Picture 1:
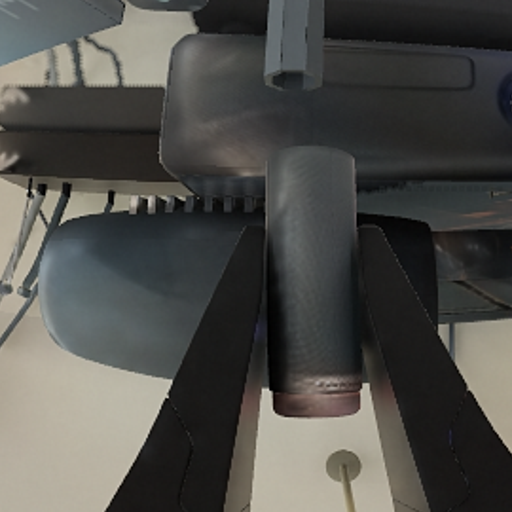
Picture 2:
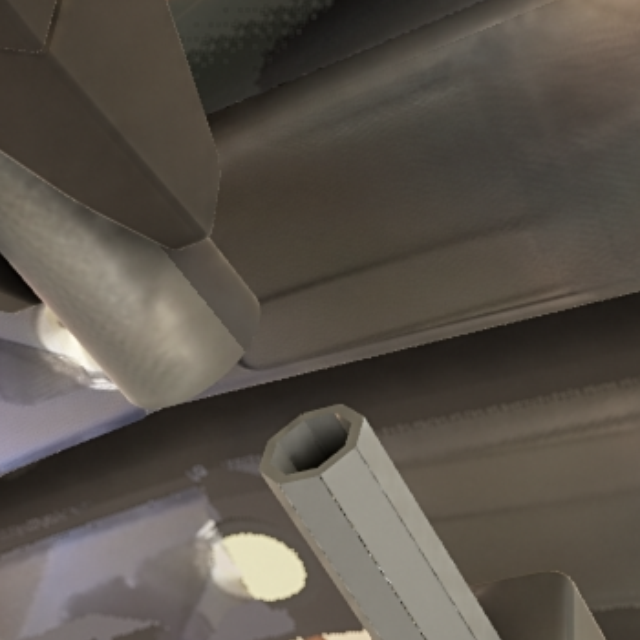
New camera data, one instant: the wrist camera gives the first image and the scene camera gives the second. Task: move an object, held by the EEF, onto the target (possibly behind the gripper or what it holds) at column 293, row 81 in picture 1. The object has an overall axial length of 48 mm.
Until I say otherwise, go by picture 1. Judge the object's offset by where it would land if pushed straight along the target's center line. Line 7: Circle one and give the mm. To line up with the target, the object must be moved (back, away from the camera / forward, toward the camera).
Back, away from the camera, 4 mm
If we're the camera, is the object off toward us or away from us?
toward us
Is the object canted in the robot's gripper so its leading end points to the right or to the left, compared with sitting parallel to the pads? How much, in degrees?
0°
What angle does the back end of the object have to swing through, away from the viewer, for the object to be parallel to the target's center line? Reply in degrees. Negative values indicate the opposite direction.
8
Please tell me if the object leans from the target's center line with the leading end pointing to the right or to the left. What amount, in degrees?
Left, 1°
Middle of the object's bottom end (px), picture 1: [310, 162]
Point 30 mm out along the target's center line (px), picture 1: [290, 224]
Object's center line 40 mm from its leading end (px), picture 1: [315, 374]
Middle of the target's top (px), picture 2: [310, 443]
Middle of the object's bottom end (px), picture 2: [189, 346]
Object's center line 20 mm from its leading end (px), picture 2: [78, 211]
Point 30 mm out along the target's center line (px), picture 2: [173, 230]
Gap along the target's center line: 18 mm
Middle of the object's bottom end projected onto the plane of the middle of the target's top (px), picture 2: [272, 471]
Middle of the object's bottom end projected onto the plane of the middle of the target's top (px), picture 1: [312, 75]
